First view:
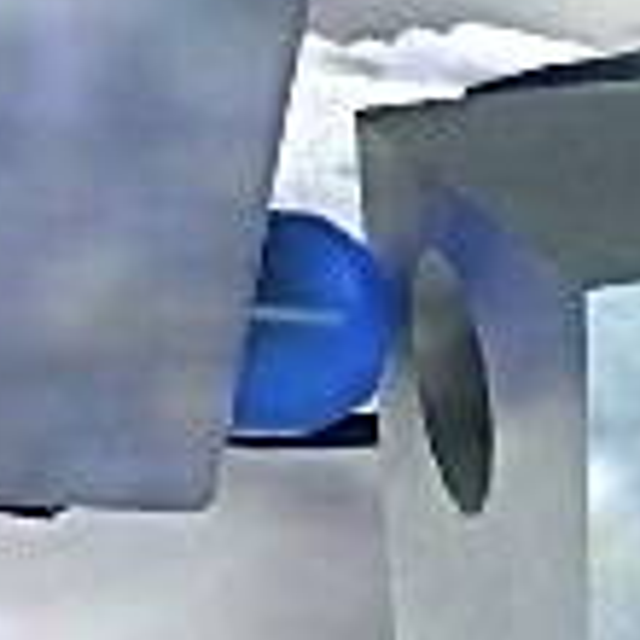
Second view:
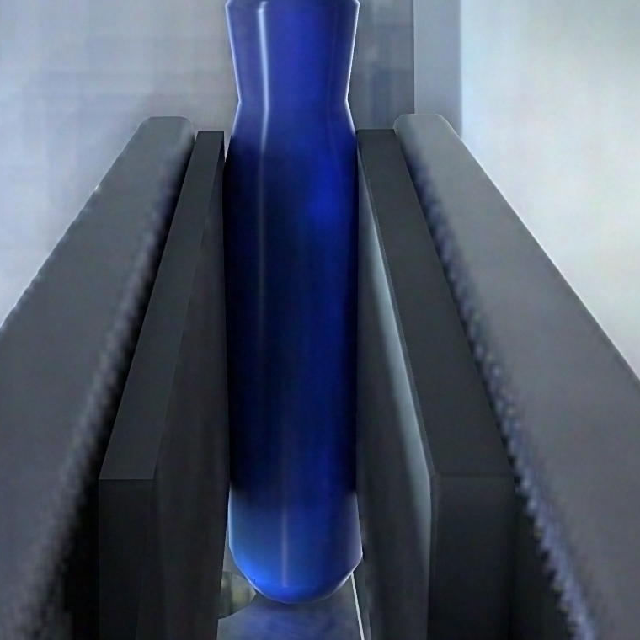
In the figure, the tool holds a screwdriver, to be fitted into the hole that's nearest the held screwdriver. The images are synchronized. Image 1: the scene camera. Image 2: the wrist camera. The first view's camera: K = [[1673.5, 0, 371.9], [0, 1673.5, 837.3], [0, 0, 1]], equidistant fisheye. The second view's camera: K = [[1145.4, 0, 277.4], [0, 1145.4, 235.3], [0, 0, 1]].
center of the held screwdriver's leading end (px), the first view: (366, 329)
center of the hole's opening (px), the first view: (449, 384)
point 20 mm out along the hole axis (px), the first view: (15, 462)
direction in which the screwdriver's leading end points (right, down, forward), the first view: [0.96, -0.02, 0.29]
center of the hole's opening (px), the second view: (181, 594)
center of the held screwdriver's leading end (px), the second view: (297, 575)
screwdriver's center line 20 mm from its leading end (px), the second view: (295, 360)
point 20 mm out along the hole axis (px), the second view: (175, 362)
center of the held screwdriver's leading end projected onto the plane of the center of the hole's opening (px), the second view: (297, 591)
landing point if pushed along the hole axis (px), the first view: (392, 325)
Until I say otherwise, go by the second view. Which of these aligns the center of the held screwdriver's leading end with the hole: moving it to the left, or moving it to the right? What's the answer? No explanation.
left
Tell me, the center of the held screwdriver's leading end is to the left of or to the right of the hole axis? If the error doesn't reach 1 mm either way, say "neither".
right
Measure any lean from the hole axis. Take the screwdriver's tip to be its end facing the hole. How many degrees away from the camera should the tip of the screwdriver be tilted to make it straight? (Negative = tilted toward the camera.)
-13°
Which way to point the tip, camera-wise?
Toward the camera.
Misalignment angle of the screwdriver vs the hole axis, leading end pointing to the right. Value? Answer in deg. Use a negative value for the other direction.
0
